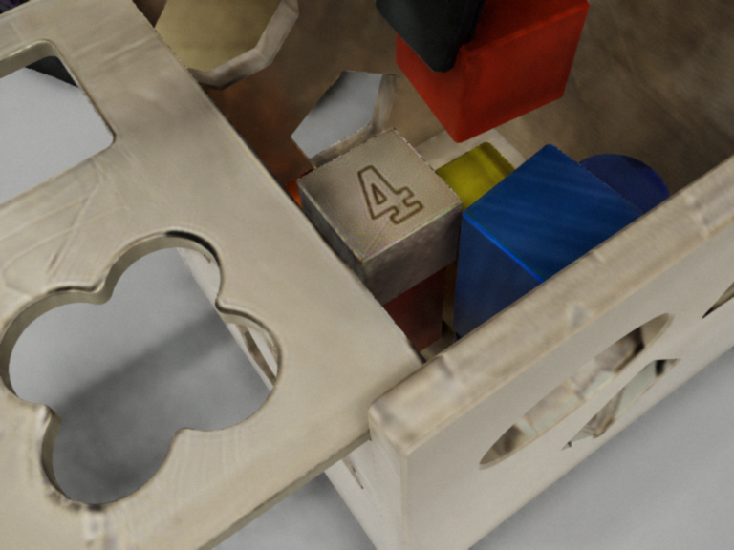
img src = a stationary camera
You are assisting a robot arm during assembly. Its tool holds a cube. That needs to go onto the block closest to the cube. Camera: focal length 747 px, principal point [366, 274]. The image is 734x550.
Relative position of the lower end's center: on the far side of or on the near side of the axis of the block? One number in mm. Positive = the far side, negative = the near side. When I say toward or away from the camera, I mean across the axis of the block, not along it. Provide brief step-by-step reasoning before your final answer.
Lower end at [477, 79], block at [479, 191]
Gap along the axis ≈ 44.5 mm
Pushed straight on, it lands at [465, 193]
Its miss has a component of 3.6 px to the near side
Scale that way ≈ 2.87 px/mm
Offset = 3.6 / 2.87 = 1.3 mm
Answer: -1.3
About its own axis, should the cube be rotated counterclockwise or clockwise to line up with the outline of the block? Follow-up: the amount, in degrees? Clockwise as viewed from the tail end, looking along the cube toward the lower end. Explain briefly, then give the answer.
Across its lower end, its midline runs from [423, 103] to [529, 57]
Matched to the block, that would run from [427, 107] to [526, 53]
So it's rolled about 6° clockwise
Answer: Counterclockwise, 6°
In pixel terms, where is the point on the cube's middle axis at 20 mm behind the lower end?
[487, 12]
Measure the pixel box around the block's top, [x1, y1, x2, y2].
[409, 137, 550, 250]
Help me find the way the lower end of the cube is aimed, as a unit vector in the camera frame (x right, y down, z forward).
[0.03, 0.47, 0.88]
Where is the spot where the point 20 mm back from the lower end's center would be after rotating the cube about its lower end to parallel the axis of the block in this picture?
[484, 10]
